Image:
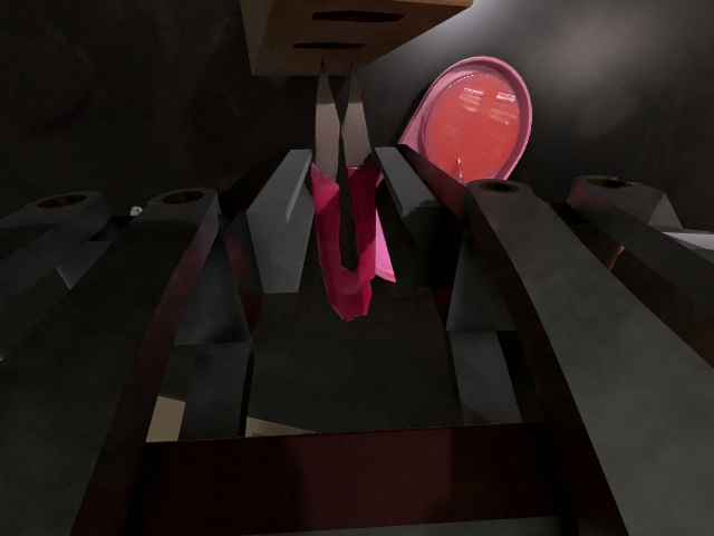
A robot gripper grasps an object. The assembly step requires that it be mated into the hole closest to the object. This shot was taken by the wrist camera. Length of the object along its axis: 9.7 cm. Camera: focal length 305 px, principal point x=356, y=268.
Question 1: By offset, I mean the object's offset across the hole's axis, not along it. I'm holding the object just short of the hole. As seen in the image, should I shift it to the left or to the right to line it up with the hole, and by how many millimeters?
To the left, 2 mm
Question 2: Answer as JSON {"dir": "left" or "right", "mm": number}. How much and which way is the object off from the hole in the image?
{"dir": "right", "mm": 2}
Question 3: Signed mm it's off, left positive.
-2 mm
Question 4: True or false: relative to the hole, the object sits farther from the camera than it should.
True
